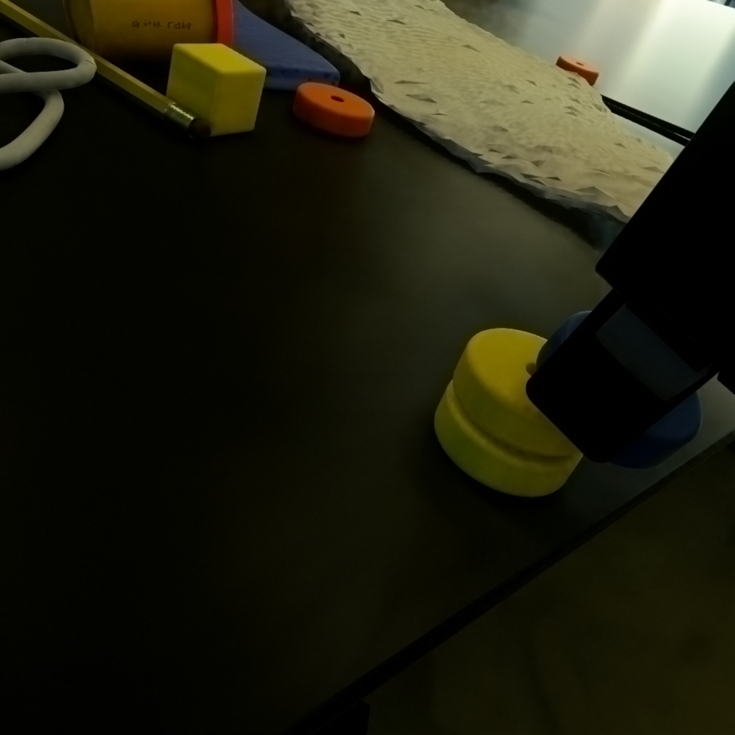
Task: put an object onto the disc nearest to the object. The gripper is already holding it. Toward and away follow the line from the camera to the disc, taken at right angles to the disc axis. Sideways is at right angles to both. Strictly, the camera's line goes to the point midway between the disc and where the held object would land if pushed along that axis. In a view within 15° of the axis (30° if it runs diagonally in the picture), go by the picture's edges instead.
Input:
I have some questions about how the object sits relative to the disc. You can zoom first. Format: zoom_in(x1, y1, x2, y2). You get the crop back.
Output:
zoom_in(335, 240, 735, 640)
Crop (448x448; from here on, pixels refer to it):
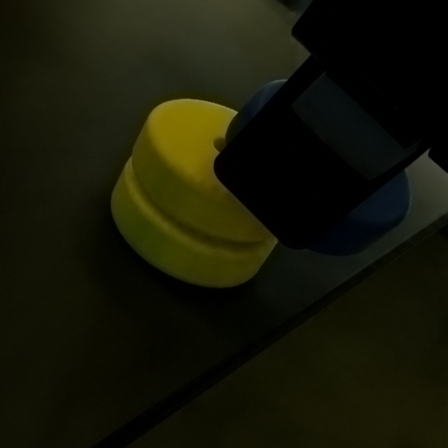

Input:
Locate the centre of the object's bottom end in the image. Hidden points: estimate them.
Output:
(300, 180)

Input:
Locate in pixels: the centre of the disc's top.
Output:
(228, 147)

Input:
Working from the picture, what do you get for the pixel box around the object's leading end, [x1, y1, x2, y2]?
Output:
[221, 110, 375, 259]

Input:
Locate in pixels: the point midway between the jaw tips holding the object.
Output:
(299, 166)

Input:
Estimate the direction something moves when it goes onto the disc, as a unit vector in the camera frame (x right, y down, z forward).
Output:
[-0.30, 0.77, 0.57]

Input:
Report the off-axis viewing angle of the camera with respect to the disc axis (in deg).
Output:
61°

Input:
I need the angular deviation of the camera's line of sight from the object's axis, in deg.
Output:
55°

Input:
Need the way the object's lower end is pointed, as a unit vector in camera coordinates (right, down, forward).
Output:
[-0.39, 0.60, 0.70]

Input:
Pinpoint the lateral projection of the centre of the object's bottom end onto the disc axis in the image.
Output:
(237, 132)

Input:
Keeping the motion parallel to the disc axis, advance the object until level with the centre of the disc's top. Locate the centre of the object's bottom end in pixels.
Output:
(289, 196)

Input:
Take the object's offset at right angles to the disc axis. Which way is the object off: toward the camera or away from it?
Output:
Toward the camera, 4.7 mm.

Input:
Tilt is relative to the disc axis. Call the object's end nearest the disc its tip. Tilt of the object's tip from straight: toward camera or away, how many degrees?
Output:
Away, 7°

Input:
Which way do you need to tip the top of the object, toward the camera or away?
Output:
away
